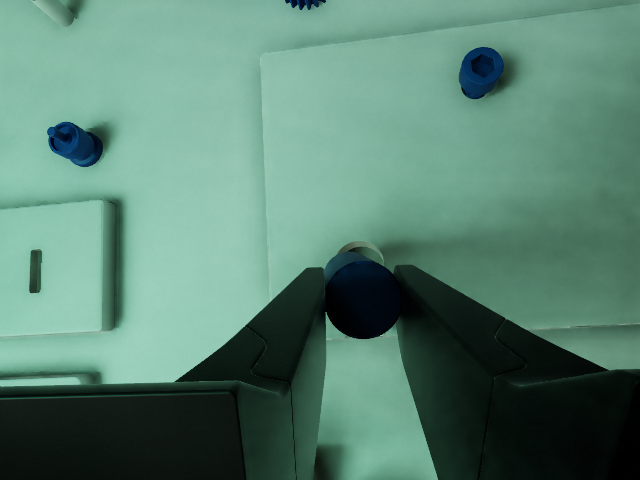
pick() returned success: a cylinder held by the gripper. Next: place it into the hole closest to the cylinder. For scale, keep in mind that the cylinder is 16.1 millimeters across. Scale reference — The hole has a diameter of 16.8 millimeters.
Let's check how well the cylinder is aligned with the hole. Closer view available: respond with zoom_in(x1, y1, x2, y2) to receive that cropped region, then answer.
zoom_in(280, 190, 440, 350)
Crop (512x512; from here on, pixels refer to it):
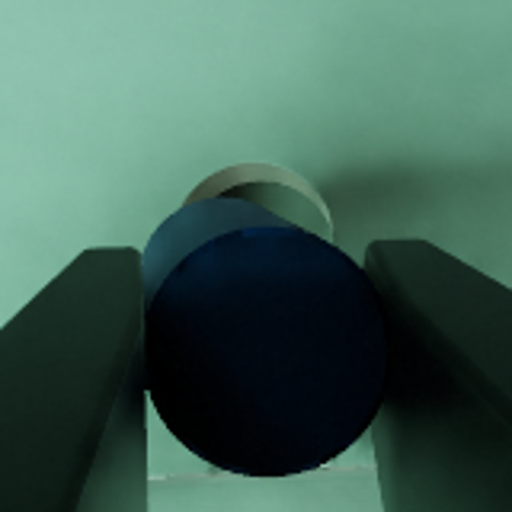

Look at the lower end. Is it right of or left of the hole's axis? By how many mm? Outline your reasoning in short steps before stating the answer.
Lower end at x=222, y=281, hole at x=252, y=243
Gap along the axis ≈ 14.3 mm
Pushed straight in, it lands at x=234, y=291
Its miss has a component of 19.5 px left
Scale that way ≈ 9.6 px/mm
Offset = 19.5 / 9.6 = 2.0 mm
So: Left, 2.0 mm

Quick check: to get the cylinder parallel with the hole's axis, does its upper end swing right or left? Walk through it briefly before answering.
Lower end at x=222, y=281
30 mm back along its center line: x=245, y=318
If it were straight, that would be at x=188, y=253
The difference has a component of 55.9 px right
At about 13.1 px/mm, that's 55.9 / 13.1 = 4.3 mm
Its upper end leans asin(4.3 / 30) = 8° that way, so its lower end points left
So: Left

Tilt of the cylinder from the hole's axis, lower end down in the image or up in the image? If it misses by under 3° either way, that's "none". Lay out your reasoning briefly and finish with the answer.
Lower end at x=222, y=281
30 mm back along its center line: x=245, y=318
If it were straight, that would be at x=188, y=253
The difference has a component of 64.4 px down in the image
At about 13.14 px/mm, that's 64.4 / 13.14 = 4.9 mm
Its upper end leans asin(4.9 / 30) = 9° that way, so its lower end points up in the image
So: Up

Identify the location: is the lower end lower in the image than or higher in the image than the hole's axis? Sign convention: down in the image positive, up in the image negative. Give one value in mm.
5.0

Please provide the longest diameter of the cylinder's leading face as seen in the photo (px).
170 px

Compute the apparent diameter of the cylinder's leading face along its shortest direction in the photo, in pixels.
168 px

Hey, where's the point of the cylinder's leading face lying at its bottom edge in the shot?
x=222, y=366
